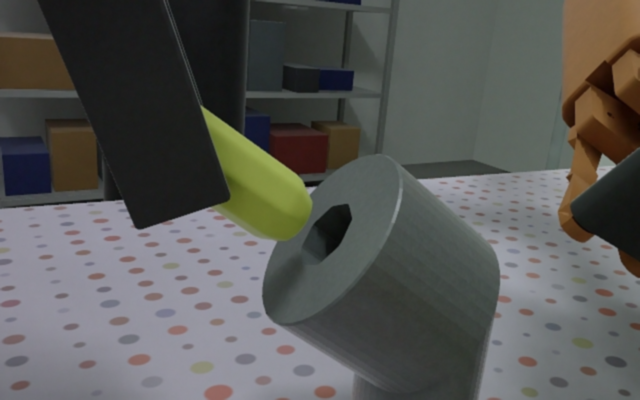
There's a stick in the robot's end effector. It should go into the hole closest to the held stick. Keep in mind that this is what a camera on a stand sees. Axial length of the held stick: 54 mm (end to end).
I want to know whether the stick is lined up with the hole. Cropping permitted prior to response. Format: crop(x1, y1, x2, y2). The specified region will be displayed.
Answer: crop(190, 100, 420, 330)
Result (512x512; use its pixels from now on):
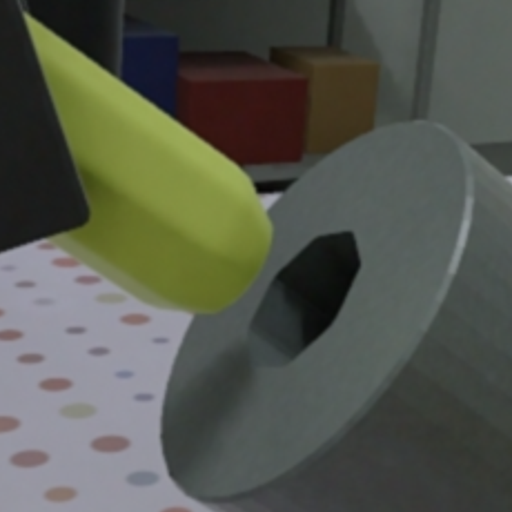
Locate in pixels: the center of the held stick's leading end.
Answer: (242, 270)
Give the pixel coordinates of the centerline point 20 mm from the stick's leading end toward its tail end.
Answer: (103, 175)
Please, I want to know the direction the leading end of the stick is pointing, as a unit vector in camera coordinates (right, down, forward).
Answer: [0.76, 0.54, 0.34]
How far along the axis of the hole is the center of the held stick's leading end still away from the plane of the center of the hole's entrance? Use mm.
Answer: 8 mm
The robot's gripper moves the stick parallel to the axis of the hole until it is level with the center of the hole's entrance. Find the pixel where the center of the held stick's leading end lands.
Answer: (291, 305)
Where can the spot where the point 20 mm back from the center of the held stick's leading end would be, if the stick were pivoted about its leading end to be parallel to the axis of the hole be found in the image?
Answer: (108, 172)
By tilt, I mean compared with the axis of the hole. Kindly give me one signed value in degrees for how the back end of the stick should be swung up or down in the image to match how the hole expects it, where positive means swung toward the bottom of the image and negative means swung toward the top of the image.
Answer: -2°
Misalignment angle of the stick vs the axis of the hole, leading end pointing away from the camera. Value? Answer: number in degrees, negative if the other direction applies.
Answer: -4
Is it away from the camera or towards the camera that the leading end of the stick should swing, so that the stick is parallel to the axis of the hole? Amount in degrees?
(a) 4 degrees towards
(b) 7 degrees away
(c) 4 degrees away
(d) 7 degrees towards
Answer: c
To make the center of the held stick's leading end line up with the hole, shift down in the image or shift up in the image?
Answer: up
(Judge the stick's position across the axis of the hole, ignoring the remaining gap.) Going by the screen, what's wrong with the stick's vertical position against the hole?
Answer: It's low
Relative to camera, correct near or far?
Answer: Near
